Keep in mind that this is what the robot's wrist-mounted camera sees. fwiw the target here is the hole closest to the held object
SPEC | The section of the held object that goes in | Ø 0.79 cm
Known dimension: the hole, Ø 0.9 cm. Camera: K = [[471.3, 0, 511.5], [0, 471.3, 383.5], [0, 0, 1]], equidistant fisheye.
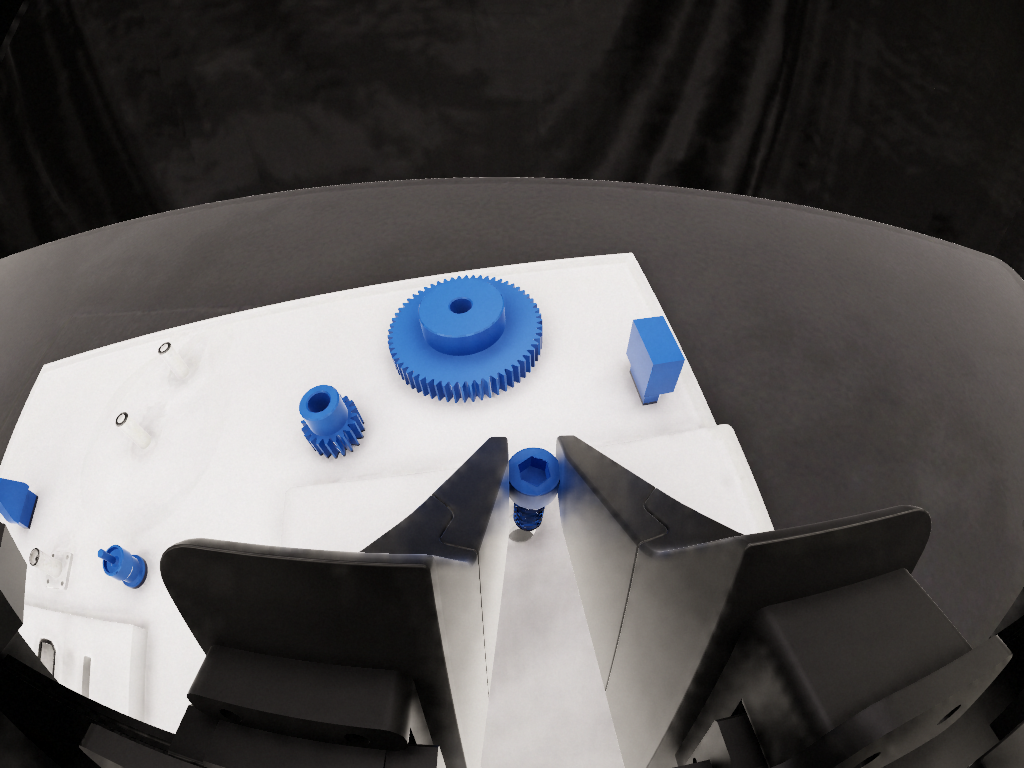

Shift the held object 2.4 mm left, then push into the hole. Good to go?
No. Tilt the held object's top 4° left, pivoting on its leading end. Then make that move, and guide it straight in.
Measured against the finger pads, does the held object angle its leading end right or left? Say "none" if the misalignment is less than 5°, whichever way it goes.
none
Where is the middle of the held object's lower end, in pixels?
(527, 517)
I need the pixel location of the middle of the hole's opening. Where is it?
(519, 527)
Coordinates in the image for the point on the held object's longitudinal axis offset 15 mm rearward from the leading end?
(530, 494)
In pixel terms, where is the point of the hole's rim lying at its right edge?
(535, 525)
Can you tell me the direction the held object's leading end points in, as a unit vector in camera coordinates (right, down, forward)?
[-0.02, 0.62, 0.78]
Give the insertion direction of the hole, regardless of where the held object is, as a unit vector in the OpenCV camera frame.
[0.05, 0.61, 0.79]
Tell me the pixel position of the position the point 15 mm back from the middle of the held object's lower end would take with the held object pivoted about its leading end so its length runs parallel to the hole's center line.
(526, 495)
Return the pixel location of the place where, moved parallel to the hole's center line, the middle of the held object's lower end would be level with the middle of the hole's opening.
(528, 526)
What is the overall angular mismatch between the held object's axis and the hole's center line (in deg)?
4°
